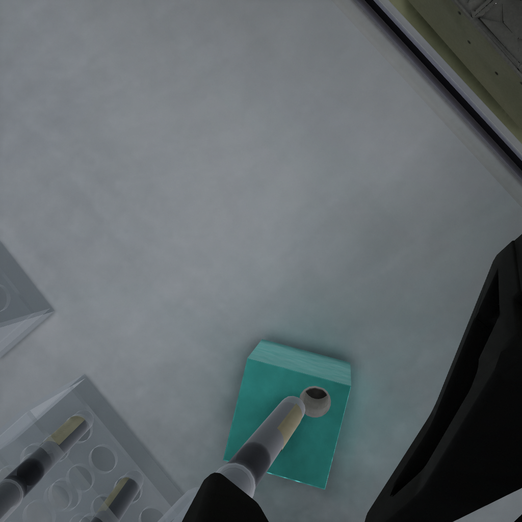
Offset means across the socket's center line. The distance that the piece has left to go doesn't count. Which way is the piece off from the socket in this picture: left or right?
left
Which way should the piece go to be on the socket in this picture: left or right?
right
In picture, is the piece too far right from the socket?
No
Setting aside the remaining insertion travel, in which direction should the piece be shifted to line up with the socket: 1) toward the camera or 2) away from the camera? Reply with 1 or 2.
1
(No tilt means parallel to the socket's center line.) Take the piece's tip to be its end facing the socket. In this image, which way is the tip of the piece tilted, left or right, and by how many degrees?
Right, 6 degrees
